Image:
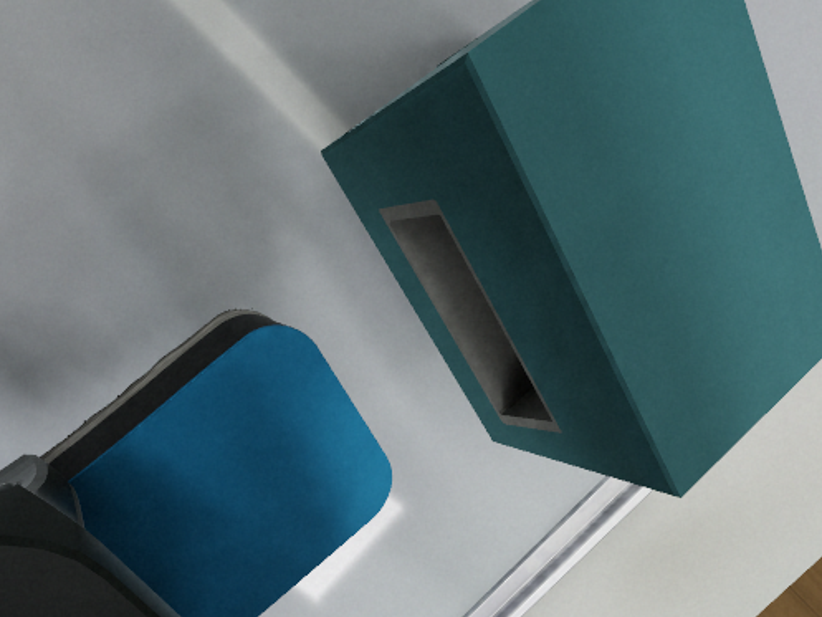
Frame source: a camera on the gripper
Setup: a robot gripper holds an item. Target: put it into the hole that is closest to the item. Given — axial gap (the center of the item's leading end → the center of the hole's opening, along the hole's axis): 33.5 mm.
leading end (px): (337, 391)
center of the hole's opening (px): (472, 324)
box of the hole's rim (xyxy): [389, 215, 549, 421]
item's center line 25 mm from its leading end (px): (243, 469)
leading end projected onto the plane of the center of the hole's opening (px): (454, 296)

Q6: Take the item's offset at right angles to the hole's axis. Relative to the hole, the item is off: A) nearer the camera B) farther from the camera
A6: A

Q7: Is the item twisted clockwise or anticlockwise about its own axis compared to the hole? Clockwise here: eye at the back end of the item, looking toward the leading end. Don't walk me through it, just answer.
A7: clockwise

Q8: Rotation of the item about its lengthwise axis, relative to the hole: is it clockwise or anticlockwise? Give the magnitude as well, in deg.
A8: 10° clockwise

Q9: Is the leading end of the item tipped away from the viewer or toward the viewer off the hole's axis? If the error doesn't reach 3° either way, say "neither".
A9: neither

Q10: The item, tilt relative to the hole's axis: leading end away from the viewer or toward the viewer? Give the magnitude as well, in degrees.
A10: 1° toward
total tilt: 1°
